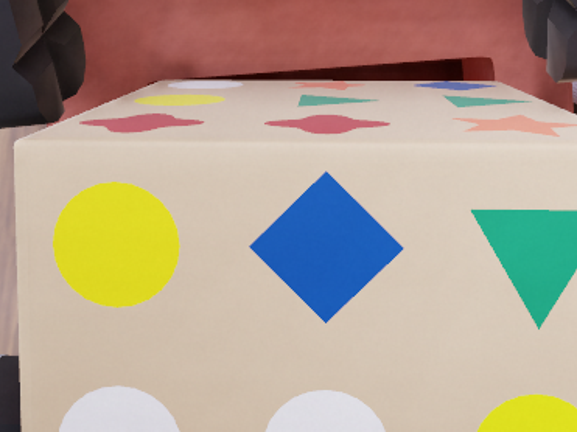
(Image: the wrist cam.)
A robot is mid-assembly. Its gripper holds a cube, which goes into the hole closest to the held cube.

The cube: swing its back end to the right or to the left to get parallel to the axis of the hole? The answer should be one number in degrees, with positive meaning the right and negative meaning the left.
0
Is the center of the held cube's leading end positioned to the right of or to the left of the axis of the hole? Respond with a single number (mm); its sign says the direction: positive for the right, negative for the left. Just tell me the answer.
-0.4
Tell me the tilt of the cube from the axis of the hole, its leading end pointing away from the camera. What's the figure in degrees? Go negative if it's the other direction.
0
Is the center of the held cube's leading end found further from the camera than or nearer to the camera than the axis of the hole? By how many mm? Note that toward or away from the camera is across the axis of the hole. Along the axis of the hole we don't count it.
further, 0.8 mm
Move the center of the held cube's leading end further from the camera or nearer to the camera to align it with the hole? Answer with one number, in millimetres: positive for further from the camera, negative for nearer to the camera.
-0.8
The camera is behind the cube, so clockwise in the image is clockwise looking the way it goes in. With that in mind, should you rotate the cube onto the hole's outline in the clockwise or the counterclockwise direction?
Rotate it in the counterclockwise direction.
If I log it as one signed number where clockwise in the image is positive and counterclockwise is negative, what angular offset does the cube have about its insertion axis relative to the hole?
4°
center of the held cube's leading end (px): (328, 247)
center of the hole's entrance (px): (330, 239)
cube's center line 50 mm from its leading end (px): (326, 412)
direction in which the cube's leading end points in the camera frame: [0.04, -0.07, 1.00]
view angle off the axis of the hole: 18 degrees
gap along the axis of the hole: 1.9 mm
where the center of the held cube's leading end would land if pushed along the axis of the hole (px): (328, 244)
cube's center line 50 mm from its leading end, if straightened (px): (327, 413)
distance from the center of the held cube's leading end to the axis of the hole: 0.9 mm
